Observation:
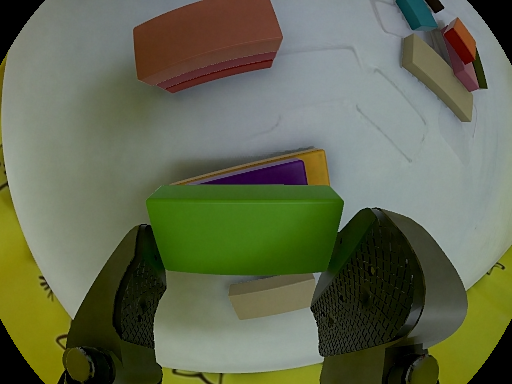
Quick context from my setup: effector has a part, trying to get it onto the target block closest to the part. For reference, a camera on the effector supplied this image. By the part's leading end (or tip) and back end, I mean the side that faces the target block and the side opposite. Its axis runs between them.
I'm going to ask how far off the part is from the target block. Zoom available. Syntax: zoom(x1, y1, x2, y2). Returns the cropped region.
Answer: zoom(80, 70, 360, 350)
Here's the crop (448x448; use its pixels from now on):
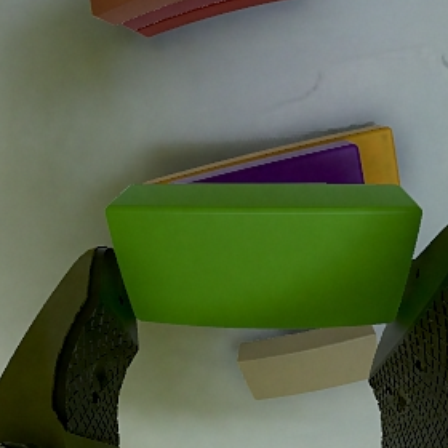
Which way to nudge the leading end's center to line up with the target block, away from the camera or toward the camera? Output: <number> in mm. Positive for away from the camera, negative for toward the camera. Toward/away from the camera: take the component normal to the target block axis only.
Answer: 0.5
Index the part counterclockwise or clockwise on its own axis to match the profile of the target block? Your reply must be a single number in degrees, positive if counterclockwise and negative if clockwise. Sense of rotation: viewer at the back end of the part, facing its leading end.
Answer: 13
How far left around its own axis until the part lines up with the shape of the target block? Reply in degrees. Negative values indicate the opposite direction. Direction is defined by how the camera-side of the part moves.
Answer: 13
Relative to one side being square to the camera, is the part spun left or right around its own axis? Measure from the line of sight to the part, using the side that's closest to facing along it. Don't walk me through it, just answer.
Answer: Left
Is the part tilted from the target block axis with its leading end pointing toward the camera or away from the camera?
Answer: Toward
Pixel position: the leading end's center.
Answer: (263, 243)
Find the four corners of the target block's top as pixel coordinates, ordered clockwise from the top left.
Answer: (153, 191), (359, 141), (374, 239), (185, 280)
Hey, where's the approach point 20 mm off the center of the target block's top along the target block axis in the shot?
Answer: (263, 246)
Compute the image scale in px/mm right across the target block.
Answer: 3.5
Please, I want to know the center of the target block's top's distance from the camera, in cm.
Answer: 8.9 cm
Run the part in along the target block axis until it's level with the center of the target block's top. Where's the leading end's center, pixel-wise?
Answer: (265, 215)
